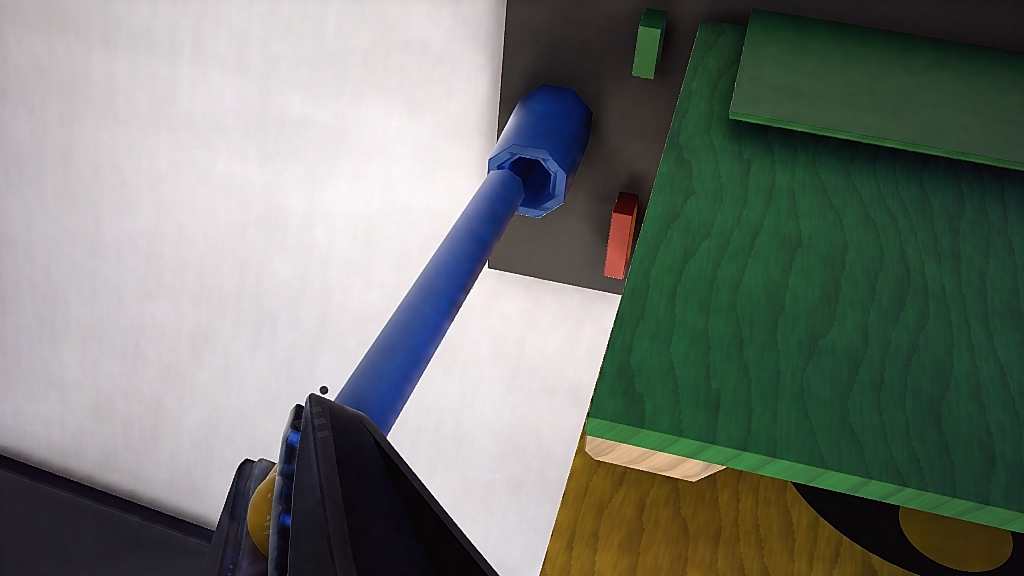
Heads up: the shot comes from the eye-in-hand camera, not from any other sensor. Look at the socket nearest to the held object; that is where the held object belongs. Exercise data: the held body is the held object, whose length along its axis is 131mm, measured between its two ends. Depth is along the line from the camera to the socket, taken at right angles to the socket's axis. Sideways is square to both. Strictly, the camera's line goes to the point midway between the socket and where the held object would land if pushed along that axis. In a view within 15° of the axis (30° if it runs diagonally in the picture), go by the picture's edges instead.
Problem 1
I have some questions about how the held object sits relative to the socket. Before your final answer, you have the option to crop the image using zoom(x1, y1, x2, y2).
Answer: zoom(400, 90, 580, 270)
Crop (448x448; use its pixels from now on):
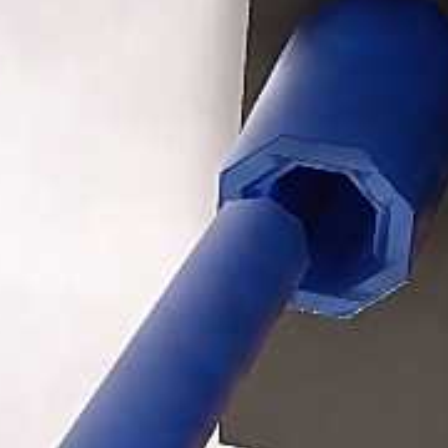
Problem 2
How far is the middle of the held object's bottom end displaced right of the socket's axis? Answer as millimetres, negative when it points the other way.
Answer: -3.7
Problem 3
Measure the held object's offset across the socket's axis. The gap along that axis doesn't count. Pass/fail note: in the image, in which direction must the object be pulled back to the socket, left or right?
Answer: Right
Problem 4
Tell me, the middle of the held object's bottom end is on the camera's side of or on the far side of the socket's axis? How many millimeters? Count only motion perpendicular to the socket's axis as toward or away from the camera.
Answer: 2.1 mm to the camera's side
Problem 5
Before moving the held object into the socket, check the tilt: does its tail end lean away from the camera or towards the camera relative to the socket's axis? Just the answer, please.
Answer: towards
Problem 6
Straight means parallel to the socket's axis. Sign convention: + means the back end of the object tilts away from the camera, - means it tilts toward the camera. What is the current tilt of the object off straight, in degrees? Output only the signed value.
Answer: -11
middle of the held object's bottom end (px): (263, 237)
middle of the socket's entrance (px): (314, 228)
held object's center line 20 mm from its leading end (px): (212, 319)
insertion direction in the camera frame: [0.24, -0.57, 0.79]
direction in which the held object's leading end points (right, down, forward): [0.20, -0.41, 0.89]
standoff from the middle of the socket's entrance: 7.8 mm
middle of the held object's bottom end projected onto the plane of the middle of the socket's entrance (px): (285, 193)
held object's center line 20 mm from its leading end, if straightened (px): (204, 360)
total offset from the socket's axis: 4.2 mm
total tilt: 11°
